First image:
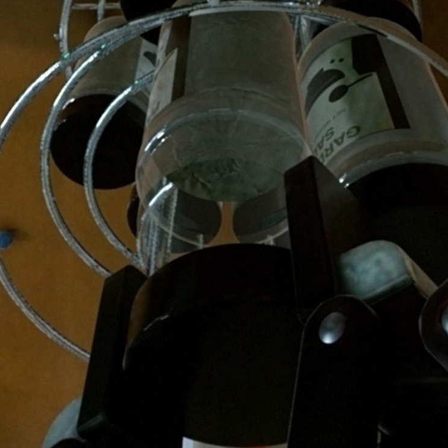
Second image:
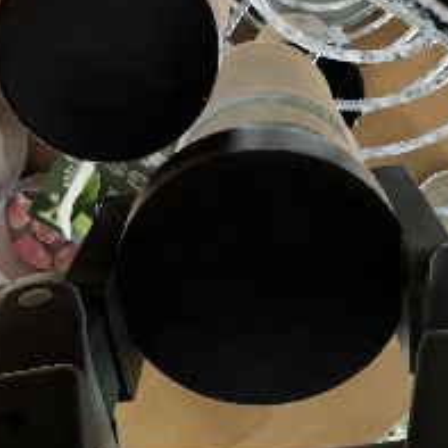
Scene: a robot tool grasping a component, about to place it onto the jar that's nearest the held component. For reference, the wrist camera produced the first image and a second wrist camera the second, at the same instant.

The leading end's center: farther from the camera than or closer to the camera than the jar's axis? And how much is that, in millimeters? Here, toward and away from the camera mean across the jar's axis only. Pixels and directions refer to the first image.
farther, 2.5 mm
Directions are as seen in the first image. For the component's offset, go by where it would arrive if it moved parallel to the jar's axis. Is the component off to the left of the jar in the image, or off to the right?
It's off to the right.
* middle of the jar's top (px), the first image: (226, 186)
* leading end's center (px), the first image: (244, 323)
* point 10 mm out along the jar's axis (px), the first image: (226, 215)
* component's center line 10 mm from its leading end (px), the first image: (245, 368)
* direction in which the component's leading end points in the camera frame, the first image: [0.01, -0.54, 0.84]
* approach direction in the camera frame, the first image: [-0.01, -0.53, 0.85]
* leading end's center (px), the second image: (261, 255)
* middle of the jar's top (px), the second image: (267, 191)
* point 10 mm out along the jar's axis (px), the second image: (268, 209)
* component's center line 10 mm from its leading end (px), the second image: (263, 285)
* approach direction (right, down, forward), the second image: [0.05, -0.24, 0.97]
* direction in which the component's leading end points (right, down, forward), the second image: [0.03, -0.24, 0.97]
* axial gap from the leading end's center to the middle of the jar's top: 38.2 mm
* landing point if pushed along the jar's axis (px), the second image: (259, 173)
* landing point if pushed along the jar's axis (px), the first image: (241, 194)
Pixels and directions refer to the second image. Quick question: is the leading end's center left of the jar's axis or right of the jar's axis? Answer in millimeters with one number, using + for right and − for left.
-1.7
